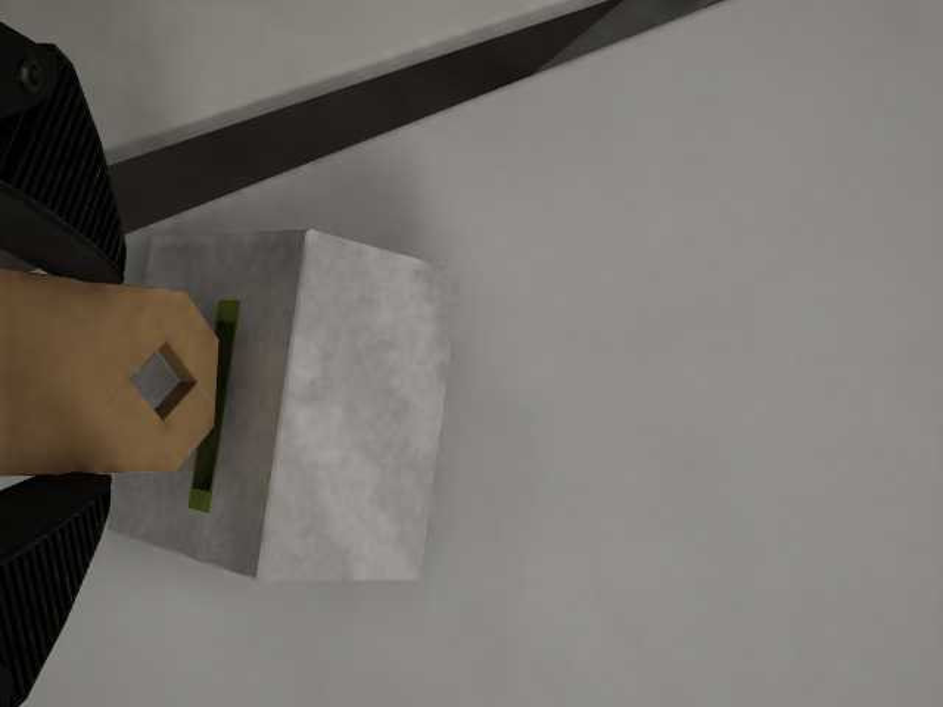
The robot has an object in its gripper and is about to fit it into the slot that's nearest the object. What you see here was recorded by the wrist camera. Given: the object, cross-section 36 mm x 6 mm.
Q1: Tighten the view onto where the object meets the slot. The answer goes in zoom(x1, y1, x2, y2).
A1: zoom(0, 110, 470, 580)
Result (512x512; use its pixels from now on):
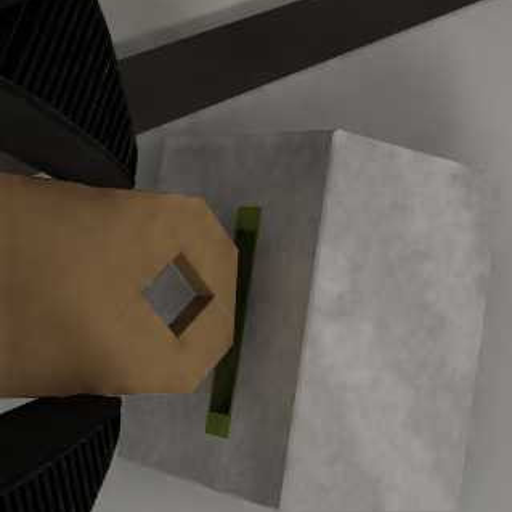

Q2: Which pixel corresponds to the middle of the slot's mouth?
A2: [233, 320]

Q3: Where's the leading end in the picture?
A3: [226, 296]

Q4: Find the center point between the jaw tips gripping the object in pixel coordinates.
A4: [96, 290]

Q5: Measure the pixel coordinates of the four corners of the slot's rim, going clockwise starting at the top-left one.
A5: [237, 227], [256, 228], [228, 416], [210, 411]

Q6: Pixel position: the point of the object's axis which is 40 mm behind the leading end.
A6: [32, 287]

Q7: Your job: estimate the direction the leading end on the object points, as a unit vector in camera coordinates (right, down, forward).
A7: [0.61, 0.06, 0.79]

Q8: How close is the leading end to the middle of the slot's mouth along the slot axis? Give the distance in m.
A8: 0.005 m

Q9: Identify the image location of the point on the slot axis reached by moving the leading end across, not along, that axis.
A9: [210, 317]

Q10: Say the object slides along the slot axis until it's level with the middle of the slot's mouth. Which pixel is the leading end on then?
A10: [249, 299]

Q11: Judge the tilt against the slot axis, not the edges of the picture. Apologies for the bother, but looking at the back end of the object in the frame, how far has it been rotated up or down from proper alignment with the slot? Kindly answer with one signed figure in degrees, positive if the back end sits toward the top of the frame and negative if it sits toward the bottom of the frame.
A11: -4°

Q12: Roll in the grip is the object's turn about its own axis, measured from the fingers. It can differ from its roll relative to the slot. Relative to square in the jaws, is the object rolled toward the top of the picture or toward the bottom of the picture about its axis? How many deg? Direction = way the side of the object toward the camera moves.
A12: Up, 1°

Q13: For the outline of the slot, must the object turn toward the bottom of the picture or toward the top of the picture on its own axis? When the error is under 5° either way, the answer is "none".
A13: none

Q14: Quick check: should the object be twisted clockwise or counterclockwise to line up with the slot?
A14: clockwise

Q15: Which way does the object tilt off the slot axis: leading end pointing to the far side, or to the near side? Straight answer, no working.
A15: Far side

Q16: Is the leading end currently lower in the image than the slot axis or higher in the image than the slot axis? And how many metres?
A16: Higher, 0.004 m

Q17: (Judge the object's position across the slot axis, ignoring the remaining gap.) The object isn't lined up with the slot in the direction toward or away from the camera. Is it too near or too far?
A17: Too near

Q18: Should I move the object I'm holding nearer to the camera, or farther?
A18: I should move it farther.

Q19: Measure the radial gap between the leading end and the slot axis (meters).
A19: 0.006 m
